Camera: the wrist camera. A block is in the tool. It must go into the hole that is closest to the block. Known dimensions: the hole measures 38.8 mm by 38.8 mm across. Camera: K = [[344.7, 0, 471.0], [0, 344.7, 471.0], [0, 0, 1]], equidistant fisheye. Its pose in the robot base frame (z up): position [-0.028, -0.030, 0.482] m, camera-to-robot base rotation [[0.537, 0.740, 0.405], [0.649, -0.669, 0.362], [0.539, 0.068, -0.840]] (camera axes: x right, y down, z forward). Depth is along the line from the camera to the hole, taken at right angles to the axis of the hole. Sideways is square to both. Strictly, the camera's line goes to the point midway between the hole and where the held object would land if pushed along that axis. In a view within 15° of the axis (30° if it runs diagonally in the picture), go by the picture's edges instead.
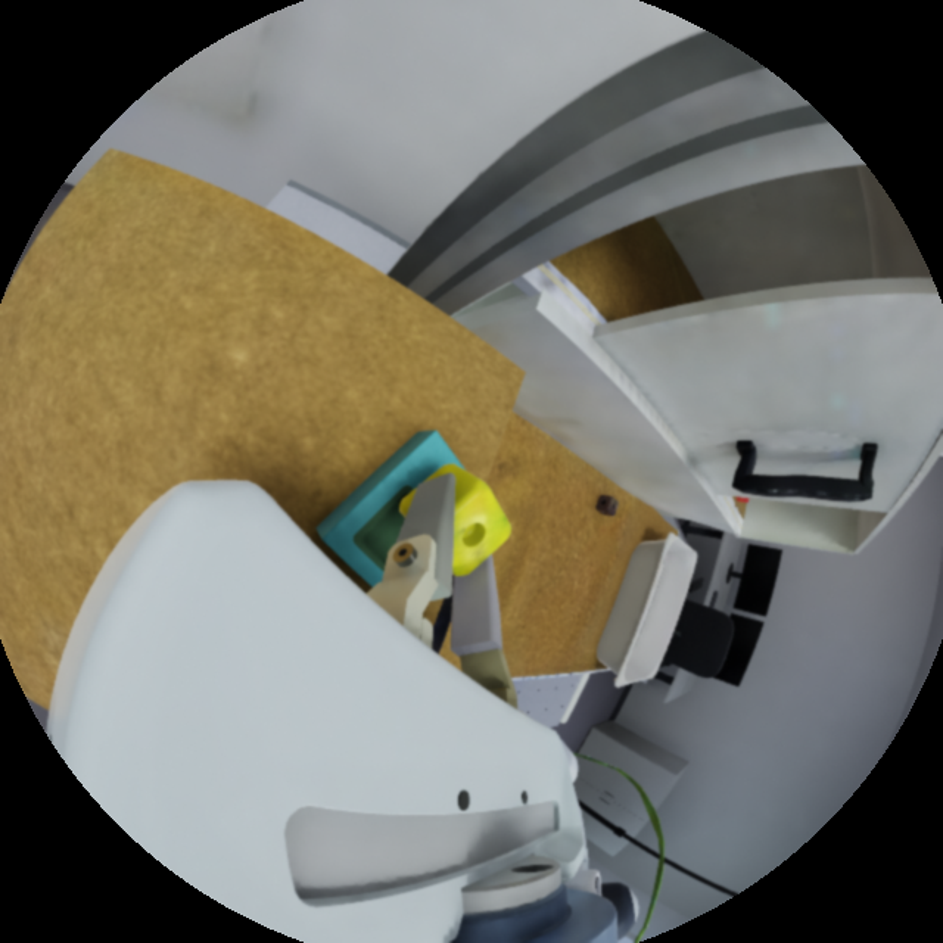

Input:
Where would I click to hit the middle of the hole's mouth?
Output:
[404, 537]
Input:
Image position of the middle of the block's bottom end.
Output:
[438, 505]
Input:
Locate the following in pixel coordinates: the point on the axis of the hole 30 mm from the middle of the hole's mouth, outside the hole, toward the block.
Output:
[426, 551]
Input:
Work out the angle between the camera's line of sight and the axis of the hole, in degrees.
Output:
26.0
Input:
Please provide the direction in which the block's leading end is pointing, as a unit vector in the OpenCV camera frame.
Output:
[-0.52, -0.30, 0.80]
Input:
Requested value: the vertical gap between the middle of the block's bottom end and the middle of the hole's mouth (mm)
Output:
22
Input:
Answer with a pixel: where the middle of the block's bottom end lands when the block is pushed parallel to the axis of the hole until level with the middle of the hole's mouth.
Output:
[421, 499]
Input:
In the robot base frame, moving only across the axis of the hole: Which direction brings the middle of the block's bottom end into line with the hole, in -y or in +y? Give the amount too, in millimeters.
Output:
23 mm -y
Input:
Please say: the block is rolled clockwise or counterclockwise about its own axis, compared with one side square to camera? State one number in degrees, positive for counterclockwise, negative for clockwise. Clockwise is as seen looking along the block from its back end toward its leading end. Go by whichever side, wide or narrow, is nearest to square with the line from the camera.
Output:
-11.4
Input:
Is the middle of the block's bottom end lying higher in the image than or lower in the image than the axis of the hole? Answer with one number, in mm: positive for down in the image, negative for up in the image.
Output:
-25
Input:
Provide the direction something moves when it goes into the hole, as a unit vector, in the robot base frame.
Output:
[0.00, 0.00, -1.00]
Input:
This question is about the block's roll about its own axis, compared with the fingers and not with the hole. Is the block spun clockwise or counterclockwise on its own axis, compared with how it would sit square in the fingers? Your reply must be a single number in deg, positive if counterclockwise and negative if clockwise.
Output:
1.6
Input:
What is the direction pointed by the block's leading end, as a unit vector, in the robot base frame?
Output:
[-0.17, 0.15, -0.97]
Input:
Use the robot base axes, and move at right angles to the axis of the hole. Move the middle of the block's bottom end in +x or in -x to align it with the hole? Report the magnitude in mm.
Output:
9 mm +x
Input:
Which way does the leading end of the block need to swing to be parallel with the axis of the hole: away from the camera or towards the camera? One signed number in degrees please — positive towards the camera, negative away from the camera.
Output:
-6.4
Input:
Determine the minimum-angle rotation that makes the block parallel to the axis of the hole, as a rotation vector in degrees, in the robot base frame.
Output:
[-9, -10, 0]
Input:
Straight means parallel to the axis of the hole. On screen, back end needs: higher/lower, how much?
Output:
Higher, 11.8°
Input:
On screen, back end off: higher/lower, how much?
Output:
Lower, 11.8°
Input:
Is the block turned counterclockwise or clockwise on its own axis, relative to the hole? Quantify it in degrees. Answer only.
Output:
1.4° clockwise
